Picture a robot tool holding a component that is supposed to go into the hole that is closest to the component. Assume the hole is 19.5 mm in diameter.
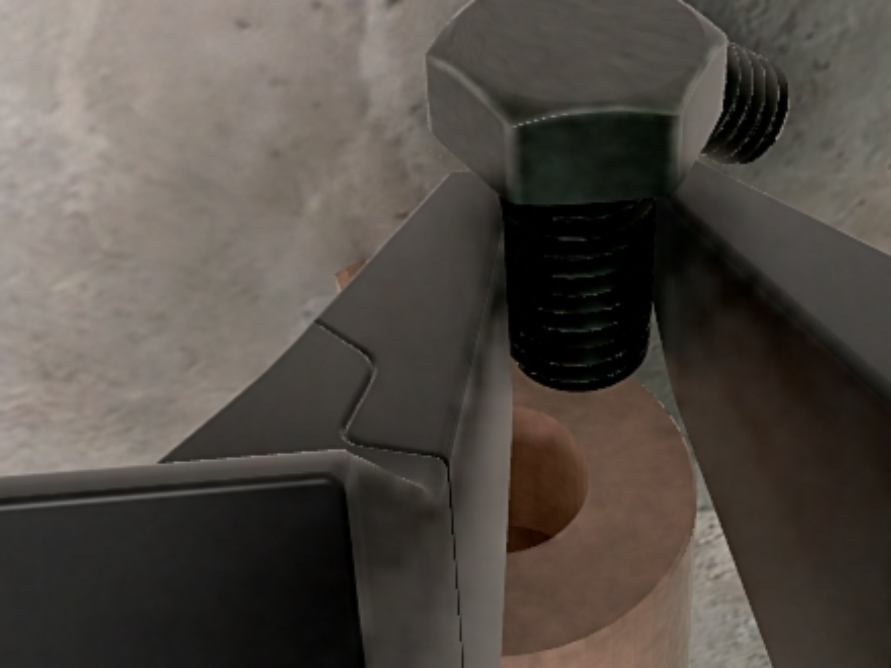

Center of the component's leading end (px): [578, 344]
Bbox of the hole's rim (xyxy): [406, 405, 589, 554]
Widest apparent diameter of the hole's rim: 184 px
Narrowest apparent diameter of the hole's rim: 148 px
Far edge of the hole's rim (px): [497, 404]
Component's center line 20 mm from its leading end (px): [579, 172]
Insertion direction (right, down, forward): [0.05, 0.87, 0.49]
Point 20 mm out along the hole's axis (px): [488, 333]
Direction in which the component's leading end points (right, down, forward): [0.03, 0.86, 0.50]
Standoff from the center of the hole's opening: 22 mm
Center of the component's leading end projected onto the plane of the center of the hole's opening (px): [581, 503]
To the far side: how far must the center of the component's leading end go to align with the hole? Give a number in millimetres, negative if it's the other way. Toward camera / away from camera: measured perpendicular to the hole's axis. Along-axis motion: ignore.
+4
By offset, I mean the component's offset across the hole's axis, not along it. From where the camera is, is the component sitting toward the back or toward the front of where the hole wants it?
front
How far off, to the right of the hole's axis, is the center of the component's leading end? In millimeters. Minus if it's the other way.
+9
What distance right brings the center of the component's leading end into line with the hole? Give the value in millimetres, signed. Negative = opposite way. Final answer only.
-9
